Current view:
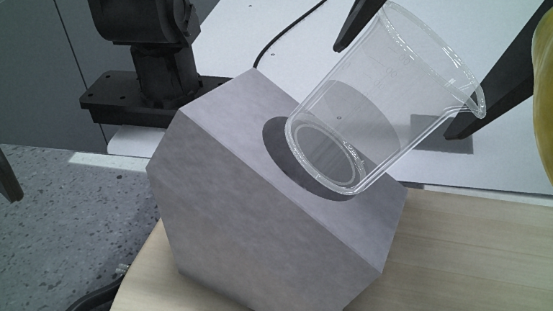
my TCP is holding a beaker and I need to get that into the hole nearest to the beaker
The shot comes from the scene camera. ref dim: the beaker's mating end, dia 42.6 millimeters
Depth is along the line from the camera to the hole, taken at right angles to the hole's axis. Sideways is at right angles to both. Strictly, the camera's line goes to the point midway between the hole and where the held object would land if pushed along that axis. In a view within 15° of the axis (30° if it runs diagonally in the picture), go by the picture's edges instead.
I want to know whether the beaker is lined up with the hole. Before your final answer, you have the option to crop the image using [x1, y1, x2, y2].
[230, 20, 490, 280]
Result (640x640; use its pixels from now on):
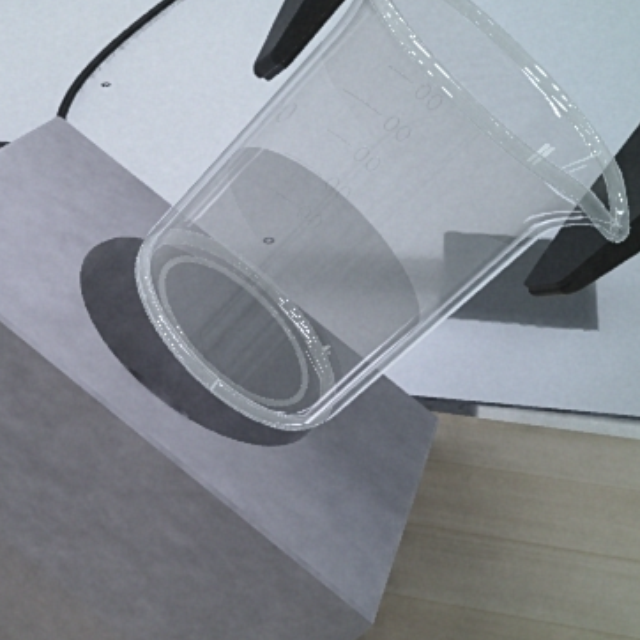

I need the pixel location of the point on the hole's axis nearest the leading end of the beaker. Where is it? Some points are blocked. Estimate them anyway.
(213, 321)

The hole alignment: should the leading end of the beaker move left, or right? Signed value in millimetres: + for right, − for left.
-3.4

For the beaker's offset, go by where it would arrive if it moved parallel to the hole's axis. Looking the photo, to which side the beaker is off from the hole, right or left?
Right

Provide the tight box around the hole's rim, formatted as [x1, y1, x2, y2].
[80, 236, 318, 445]

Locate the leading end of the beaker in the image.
(231, 332)

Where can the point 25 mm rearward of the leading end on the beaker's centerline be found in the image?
(333, 232)

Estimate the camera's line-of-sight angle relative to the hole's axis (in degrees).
61

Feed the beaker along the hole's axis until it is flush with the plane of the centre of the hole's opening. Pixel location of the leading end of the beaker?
(219, 346)

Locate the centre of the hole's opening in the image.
(202, 335)

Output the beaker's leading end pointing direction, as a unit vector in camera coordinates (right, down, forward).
[-0.59, 0.62, 0.52]

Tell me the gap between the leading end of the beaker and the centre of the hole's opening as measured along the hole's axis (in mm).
3.4
